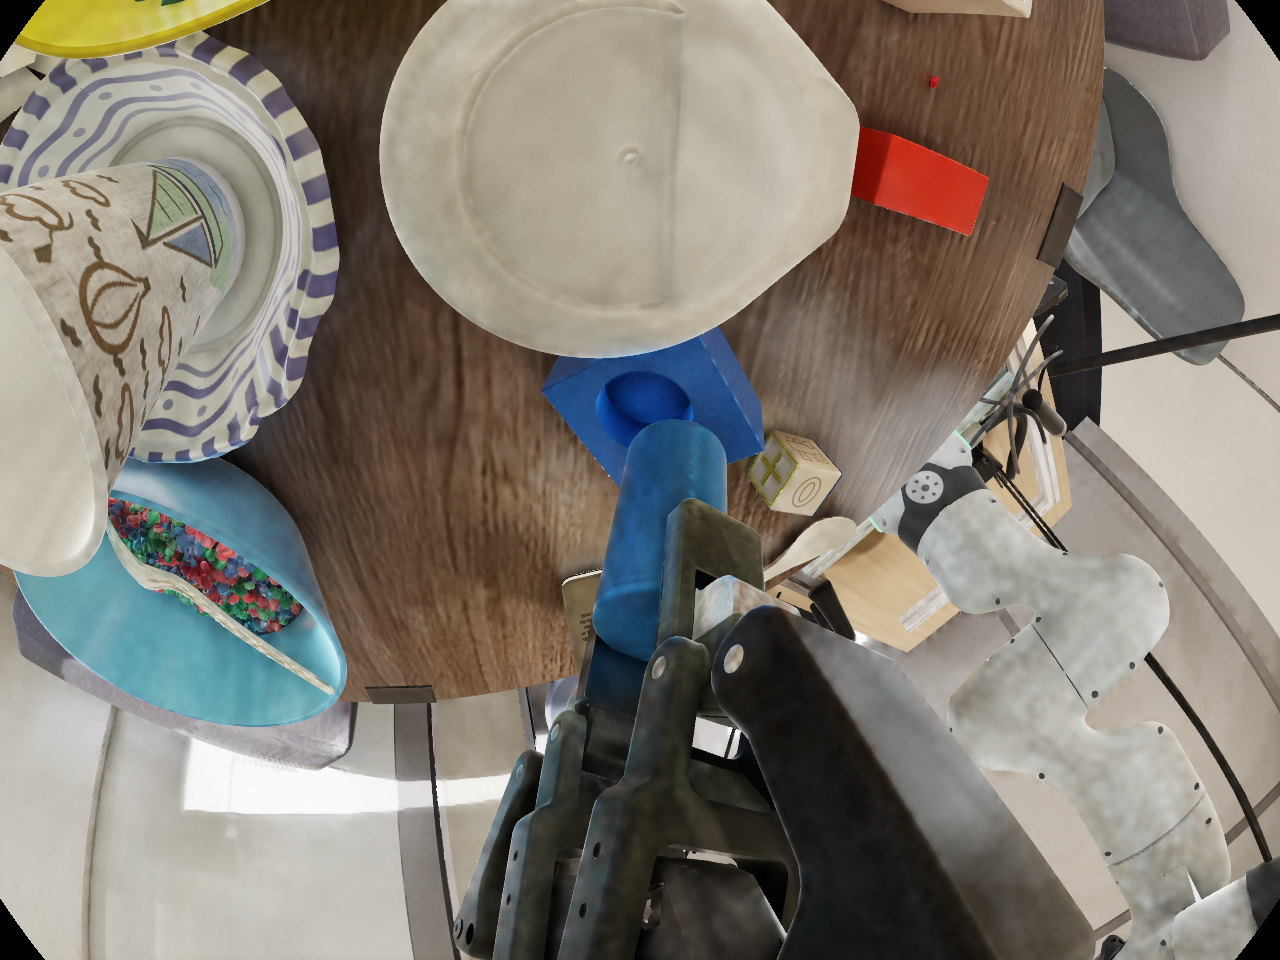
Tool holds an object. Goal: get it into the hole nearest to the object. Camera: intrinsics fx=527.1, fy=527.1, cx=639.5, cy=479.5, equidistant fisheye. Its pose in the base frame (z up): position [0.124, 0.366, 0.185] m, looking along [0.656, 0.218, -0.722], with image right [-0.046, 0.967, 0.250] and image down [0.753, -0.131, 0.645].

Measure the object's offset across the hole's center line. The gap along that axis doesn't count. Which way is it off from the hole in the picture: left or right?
Right
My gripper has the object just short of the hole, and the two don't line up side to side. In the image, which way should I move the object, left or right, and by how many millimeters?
Left, 12.5 mm
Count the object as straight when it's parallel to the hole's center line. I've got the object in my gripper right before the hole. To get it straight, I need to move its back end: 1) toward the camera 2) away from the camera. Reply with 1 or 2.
2
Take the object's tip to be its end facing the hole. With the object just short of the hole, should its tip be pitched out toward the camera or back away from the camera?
Out toward the camera
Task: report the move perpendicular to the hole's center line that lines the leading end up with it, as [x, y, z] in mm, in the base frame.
[0.9, -11.7, -4.6]
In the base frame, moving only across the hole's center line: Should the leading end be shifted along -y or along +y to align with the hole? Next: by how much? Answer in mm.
11.7 mm -y
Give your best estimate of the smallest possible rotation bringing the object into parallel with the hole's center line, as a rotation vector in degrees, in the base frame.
[0, 2, 1]
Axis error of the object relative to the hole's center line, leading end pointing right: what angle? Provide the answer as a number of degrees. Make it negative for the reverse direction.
0
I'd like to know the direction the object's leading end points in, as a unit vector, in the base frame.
[0.01, 0.36, -0.93]
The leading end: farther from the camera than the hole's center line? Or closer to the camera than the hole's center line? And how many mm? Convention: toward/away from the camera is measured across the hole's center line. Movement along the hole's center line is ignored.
1.6 mm closer
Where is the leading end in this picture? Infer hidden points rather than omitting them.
[676, 459]
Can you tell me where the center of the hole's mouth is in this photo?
[643, 413]
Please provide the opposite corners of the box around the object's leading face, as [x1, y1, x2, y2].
[627, 418, 726, 496]
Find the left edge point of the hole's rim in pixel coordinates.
[595, 406]
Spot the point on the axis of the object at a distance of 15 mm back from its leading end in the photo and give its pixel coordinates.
[673, 492]
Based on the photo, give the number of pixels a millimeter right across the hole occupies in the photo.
3.0
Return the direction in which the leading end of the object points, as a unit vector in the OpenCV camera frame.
[0.12, -0.64, 0.76]
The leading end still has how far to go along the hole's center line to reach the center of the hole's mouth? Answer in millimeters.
23.0 mm
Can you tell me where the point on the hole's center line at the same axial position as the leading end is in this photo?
[634, 457]
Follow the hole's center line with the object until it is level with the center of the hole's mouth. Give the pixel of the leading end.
[681, 415]
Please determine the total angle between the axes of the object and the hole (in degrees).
2
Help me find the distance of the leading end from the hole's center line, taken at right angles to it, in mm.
12.6
